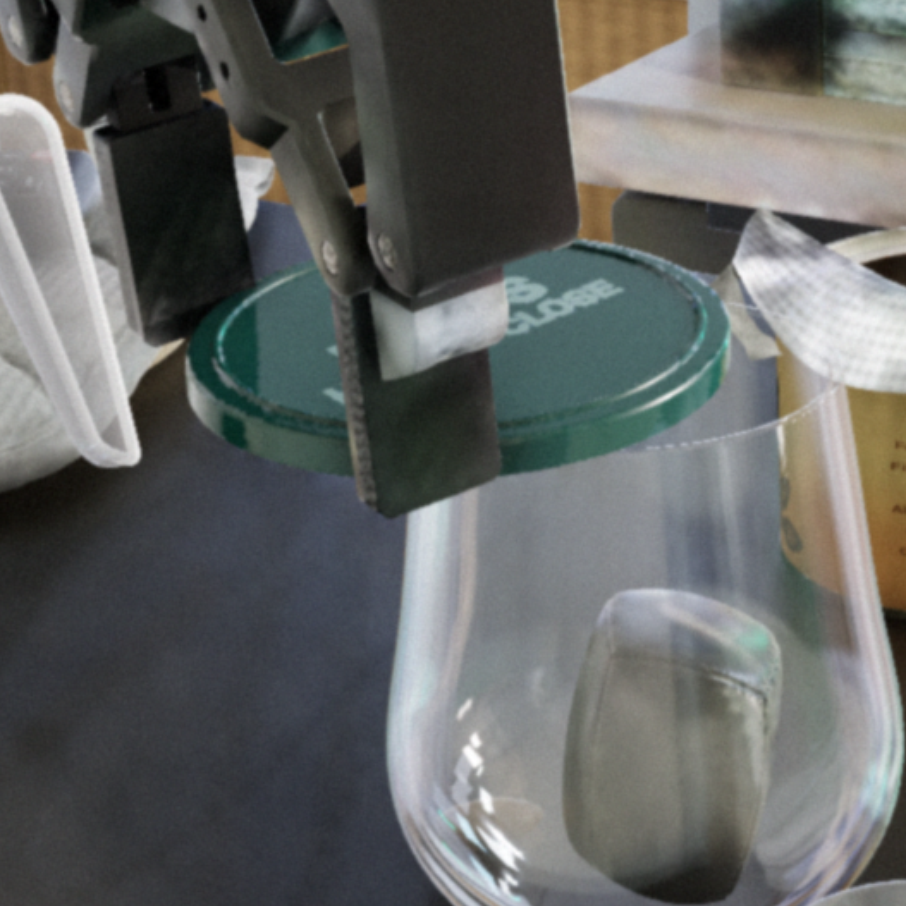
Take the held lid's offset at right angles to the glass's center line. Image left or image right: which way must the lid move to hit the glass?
Image right
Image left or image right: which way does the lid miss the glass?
Image left
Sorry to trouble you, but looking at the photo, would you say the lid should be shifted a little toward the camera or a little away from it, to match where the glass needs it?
away
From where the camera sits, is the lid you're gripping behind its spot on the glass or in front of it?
In front
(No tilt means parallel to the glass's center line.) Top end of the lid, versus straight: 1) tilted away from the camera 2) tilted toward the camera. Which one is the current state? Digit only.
2
